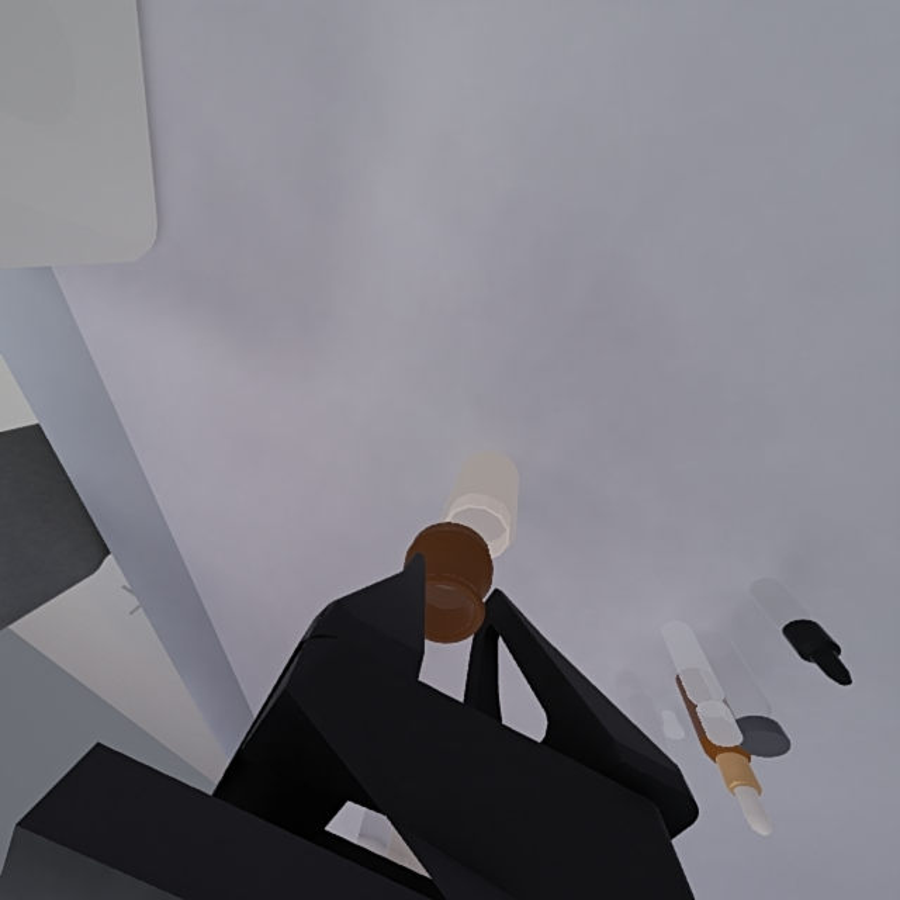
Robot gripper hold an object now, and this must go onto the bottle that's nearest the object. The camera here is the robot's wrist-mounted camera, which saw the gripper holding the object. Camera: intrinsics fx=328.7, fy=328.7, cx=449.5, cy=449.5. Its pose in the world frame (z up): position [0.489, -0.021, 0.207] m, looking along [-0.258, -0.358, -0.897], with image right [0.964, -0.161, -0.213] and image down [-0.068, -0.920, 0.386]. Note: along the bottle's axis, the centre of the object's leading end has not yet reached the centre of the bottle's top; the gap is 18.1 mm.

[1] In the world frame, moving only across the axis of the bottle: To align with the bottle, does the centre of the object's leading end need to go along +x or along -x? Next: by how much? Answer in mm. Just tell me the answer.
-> 10.1 mm +x

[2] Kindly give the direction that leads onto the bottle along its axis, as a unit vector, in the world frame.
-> [0.00, 0.00, -1.00]

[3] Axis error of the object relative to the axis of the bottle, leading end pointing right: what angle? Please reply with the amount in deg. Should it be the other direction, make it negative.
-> -6

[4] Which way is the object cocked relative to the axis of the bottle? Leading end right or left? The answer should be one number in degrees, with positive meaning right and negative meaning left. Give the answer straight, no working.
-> -6

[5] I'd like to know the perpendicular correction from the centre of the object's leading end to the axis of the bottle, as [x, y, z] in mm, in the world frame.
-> [10.1, 0.2, 0.0]

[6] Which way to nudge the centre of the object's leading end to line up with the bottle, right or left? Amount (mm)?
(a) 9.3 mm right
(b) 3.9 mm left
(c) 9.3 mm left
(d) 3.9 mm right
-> a

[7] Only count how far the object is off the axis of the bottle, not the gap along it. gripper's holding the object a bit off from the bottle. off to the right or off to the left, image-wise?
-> to the left

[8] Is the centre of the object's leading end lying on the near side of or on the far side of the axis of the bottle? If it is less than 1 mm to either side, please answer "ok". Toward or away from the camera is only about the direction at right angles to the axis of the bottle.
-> far side
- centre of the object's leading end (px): (450, 557)
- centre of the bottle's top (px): (476, 533)
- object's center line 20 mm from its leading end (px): (445, 587)
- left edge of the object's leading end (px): (411, 547)
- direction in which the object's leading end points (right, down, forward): [0.10, -0.33, 0.94]
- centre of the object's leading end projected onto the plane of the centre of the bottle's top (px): (457, 533)
